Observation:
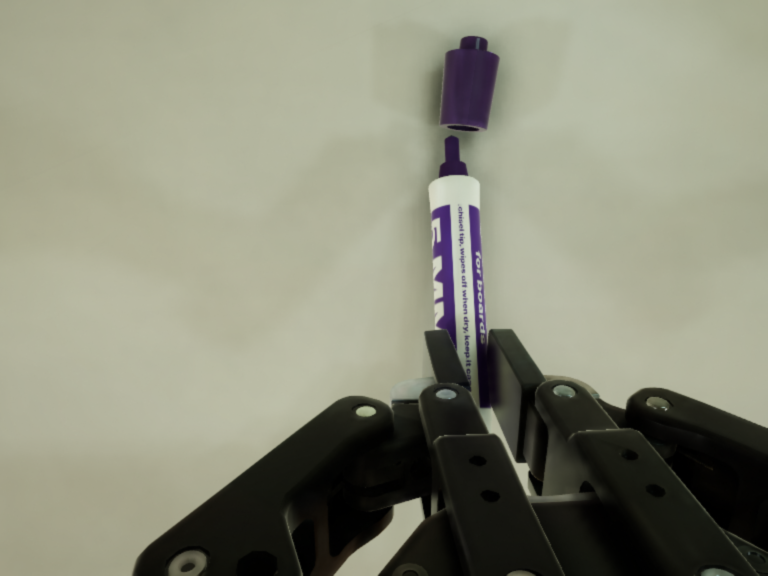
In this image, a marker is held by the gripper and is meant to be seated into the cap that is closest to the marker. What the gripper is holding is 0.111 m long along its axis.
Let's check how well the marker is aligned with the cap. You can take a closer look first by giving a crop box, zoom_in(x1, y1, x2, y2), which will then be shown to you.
zoom_in(400, 100, 520, 220)
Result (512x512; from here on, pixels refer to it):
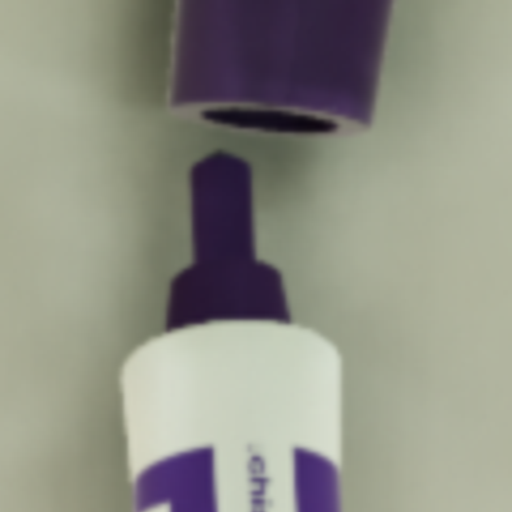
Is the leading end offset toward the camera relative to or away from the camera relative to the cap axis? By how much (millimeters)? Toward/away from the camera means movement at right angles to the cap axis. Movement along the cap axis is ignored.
Hard to tell from this view: somewhere between 5.0 mm toward and 6.0 mm away. A closer look or another angle would help.
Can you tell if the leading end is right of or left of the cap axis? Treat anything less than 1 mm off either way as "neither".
Left
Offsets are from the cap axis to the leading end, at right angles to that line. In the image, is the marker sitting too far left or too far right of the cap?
Left
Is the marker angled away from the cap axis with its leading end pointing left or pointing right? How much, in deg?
Left, 9°
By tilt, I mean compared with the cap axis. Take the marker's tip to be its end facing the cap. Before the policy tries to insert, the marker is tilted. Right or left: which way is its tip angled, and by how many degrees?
Left, 9 degrees
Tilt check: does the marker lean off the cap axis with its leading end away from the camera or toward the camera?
Away
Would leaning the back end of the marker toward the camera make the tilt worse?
Yes
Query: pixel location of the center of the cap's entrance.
(269, 120)
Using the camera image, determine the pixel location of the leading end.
(219, 149)
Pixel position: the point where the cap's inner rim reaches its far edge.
(267, 131)
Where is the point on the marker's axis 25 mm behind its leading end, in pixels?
(233, 435)
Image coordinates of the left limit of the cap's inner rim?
(199, 114)
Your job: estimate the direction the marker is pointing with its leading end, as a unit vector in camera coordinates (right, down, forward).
[-0.01, -0.97, 0.25]
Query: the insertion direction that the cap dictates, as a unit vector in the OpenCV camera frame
[0.11, -0.98, -0.14]
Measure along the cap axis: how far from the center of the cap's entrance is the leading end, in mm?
2.6 mm
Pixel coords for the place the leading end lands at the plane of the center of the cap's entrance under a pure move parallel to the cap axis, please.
(223, 116)
